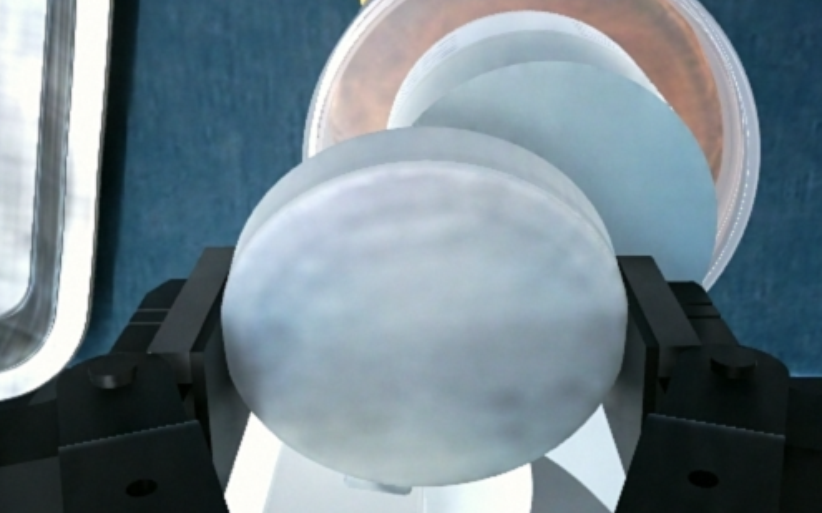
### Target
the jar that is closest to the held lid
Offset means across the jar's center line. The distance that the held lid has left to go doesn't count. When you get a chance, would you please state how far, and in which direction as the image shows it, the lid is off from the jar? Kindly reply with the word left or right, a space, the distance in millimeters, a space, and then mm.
left 17.3 mm
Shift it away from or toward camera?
Toward
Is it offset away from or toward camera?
Away
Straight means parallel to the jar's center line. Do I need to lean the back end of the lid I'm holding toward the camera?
Yes.
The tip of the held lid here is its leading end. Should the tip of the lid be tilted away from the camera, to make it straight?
Yes
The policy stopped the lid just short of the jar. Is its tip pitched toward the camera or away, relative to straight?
Its tip is pitched toward the camera.
